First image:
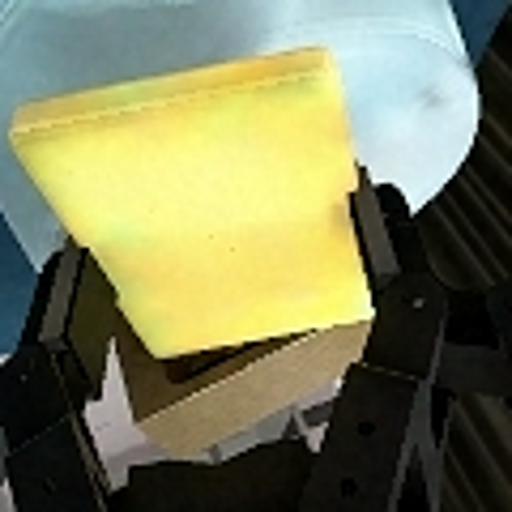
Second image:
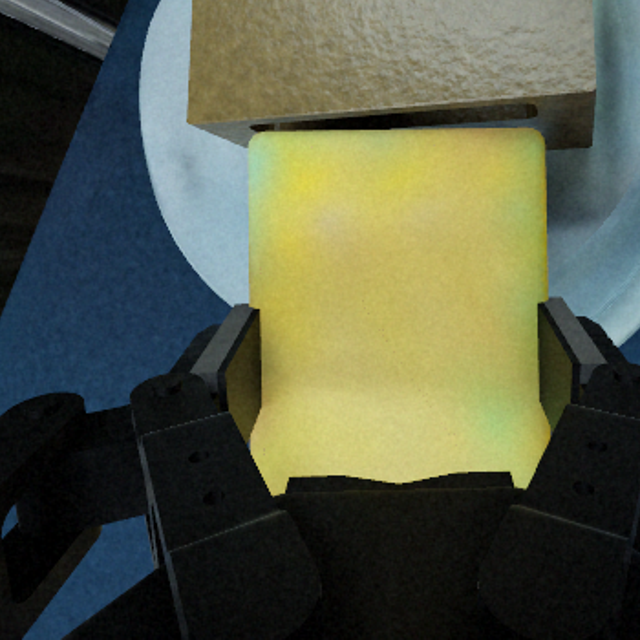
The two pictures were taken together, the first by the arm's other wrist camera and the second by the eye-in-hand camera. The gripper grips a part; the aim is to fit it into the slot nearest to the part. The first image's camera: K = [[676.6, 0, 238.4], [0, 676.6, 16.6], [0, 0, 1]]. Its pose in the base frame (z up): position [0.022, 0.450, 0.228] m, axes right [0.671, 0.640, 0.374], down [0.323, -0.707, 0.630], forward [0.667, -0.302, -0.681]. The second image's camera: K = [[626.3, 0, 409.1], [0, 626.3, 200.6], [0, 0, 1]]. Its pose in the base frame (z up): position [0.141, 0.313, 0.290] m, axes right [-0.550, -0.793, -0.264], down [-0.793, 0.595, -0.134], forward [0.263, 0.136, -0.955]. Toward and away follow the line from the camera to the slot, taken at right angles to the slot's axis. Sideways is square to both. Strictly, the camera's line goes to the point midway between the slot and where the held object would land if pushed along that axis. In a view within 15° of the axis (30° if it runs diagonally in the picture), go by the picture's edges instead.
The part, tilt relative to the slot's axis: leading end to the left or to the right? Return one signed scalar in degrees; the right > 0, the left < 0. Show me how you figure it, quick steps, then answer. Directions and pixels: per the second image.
Leading end at (397,130)
50 mm back along its center line: (399,337)
If it were straight, that would be at (398,341)
The difference has a component of 1.7 px to the right
At about 4.24 px/mm, that's 1.7 / 4.24 = 0.4 mm
Its back end leans asin(0.4 / 50) = 0° that way
Answer: 0
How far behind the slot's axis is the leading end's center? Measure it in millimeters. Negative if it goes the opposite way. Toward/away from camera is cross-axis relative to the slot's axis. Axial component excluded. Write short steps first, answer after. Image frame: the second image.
The second image: leading end at (397,130), slot at (388,121)
The first image: leading end at (263,322), slot at (270,313)
Let g be the gap along the axis, d the offset away from the second image's camera, and s the offset to the right in the second image
s ≈ 2.1 mm
In the second image it looks 2.0 mm out along the axis: 0.96 g + 0.26 d = 2.0
In the first image it looks -1.4 mm out along the axis: 0.35 g + 0.89 d + 0.28 s = -1.4
Solving: g = 3.0 mm, d = -3.4 mm
Answer: -3.4
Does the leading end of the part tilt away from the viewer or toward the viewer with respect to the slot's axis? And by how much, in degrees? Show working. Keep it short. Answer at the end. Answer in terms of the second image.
If it were straight, the part would be seen about 75° from end-on
It's seen about 83° from end-on
Its back end leans 83 - 75 = 8° away from the viewer, so its leading end points toward the viewer
Answer: toward, 8 degrees
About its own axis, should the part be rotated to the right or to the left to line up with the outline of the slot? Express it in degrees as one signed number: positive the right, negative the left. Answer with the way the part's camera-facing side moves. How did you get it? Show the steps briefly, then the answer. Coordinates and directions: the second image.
Across its leading end, its midline runs from (255,131) to (538,129)
Matched to the slot, that would run from (269,135) to (541,124)
So it's rolled about 16° to the right
Answer: -16
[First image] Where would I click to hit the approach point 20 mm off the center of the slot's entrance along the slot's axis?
(259,289)
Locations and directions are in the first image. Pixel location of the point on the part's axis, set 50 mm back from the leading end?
(227,231)
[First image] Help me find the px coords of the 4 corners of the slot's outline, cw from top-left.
(157,346), (361,244), (383,281), (170,389)
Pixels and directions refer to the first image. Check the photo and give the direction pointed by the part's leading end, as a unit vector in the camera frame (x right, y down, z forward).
[0.21, 0.75, 0.62]
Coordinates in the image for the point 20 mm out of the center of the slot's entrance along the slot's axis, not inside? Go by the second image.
(388,201)
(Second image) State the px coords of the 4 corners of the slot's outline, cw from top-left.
(244,125), (535,101), (539,117), (269,138)
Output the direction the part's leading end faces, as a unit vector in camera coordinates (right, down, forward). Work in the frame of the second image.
[-0.01, -1.00, 0.01]
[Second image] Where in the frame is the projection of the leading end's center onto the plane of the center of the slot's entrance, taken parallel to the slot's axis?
(397,118)
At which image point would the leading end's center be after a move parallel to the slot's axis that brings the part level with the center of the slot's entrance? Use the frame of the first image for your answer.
(264,326)
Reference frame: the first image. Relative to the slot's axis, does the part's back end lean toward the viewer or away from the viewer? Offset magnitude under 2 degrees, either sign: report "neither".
away
